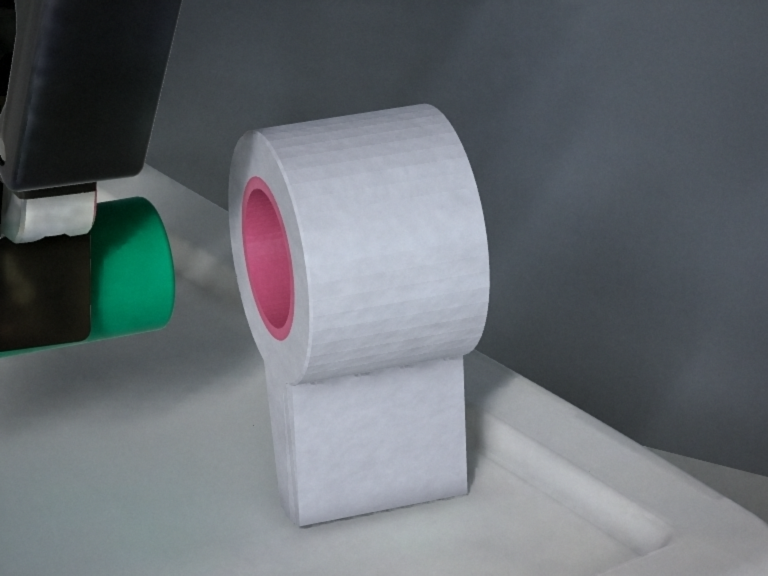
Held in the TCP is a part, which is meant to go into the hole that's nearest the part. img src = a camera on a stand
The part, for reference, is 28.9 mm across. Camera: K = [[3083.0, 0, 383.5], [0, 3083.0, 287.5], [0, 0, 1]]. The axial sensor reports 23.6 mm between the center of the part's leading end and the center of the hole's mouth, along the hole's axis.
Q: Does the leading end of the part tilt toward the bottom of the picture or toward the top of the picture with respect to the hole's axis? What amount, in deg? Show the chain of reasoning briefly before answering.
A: Leading end at x=153, y=262
10 mm back along its center line: x=109, y=269
If it were straight, that would be at x=108, y=269
The difference has a component of 0.0 px toward the bottom of the picture
At about 4.71 px/mm, that's 0.0 / 4.71 = 0.0 mm
Its tail end leans asin(0.0 / 10) = 0° that way
Answer: 0°
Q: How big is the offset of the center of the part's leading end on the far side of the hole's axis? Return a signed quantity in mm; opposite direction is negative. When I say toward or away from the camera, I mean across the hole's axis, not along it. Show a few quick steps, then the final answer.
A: Leading end at x=153, y=262, hole at x=267, y=258
Gap along the axis ≈ 23.6 mm
Pushed straight in, it lands at x=258, y=244
Its miss has a component of 6.2 px further from the camera
Scale that way ≈ 1.28 px/mm
Offset = 6.2 / 1.28 = 4.8 mm
Answer: 4.8
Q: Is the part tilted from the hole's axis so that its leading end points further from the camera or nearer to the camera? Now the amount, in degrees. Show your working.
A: If it were straight, the part would be seen about 76° from end-on
It's seen about 72° from end-on
Its tail end leans 76 - 72 = 4° nearer to the camera, so its leading end points further from the camera
Answer: Further, 4°
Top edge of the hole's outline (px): x=255, y=188
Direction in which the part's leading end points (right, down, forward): [0.91, -0.16, 0.38]
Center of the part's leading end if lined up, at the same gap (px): x=161, y=276
